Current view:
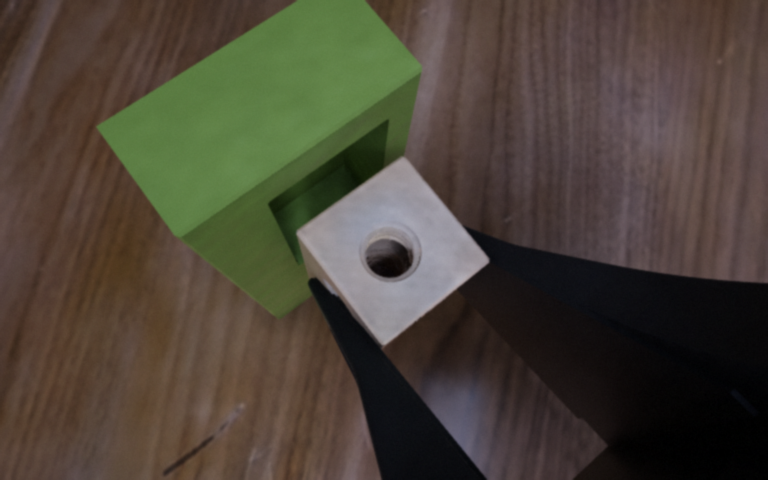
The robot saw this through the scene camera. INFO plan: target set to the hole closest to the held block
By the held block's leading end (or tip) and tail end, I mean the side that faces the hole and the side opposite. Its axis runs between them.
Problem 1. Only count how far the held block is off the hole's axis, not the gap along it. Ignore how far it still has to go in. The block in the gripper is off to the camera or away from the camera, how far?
Away from the camera, 5 mm.
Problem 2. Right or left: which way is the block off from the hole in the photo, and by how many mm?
Left, 1 mm
